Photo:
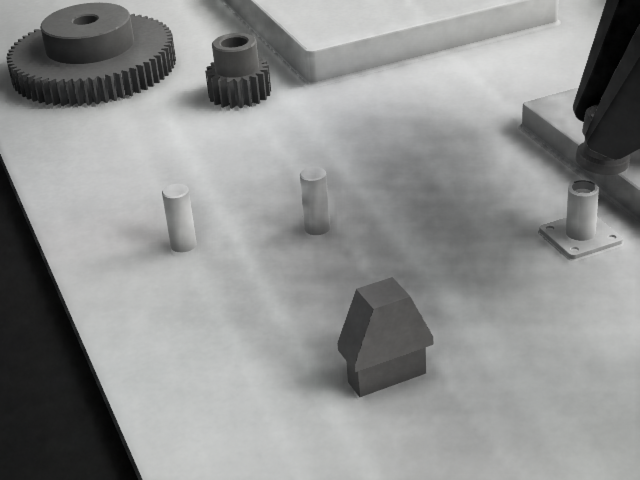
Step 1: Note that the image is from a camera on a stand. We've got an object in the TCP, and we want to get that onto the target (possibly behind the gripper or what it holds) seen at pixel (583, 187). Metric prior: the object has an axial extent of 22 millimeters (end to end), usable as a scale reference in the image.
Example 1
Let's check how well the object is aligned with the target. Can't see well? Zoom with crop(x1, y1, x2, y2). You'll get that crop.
crop(520, 120, 640, 240)
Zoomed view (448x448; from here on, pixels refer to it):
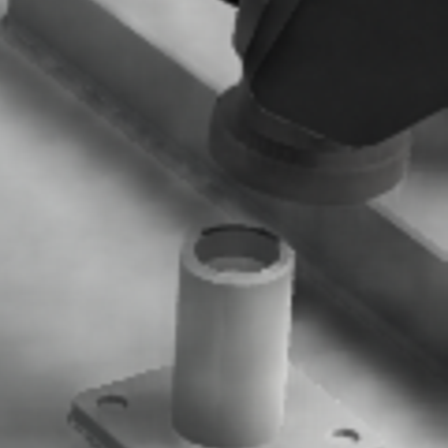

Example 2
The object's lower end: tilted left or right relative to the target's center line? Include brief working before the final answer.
Lower end at (304, 158)
10 mm back along its center line: (327, 40)
If it were straight, that would be at (313, 40)
The difference has a component of 14.0 px right
At about 13.96 px/mm, that's 14.0 / 13.96 = 1.0 mm
Its top leans asin(1.0 / 10) = 6° that way, so its lower end points left
So: Left

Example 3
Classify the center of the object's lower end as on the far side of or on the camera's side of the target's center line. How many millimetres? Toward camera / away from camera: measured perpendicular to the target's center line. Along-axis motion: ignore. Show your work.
Lower end at (304, 158), target at (237, 251)
Gap along the axis ≈ 3.7 mm
Pushed straight on, it lands at (301, 201)
Its miss has a component of 53.7 px away from the camera
Scale that way ≈ 6.82 px/mm
Offset = 53.7 / 6.82 = 7.9 mm
So: Far side, 7.9 mm

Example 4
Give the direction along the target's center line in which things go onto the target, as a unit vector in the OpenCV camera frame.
[0.07, 0.83, 0.55]

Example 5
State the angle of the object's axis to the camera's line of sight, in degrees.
61 deg

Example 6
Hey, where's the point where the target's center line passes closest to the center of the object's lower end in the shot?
(239, 208)
